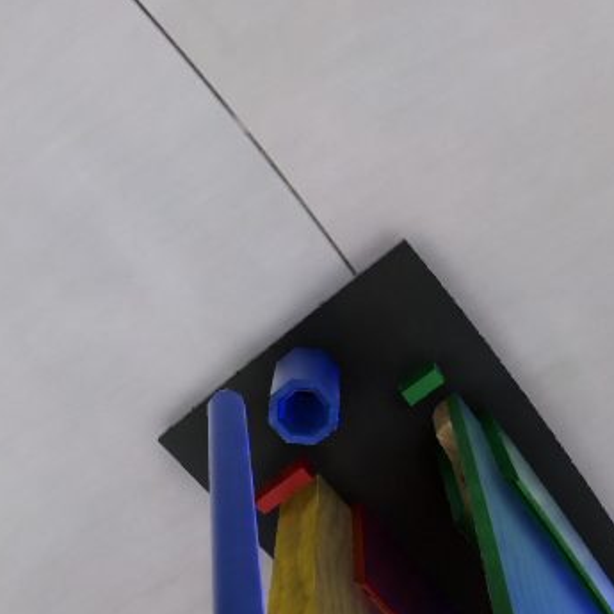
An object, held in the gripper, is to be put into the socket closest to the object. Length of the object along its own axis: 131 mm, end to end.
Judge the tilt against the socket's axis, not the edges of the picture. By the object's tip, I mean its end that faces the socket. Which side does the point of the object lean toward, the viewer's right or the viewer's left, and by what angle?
The viewer's left, 9.0°

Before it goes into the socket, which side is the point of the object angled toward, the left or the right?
It's angled toward the left.

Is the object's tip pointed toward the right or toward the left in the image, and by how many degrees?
Toward the left, 9.0°

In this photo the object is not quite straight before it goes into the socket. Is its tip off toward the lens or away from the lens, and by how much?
Toward the lens, 6.4°

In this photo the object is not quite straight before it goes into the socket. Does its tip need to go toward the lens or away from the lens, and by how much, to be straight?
Away from the lens, 6.4°

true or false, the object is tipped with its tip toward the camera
true

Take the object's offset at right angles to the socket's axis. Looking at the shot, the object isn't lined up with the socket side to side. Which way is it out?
Left

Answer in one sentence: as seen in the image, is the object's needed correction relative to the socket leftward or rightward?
Its needed correction is rightward.
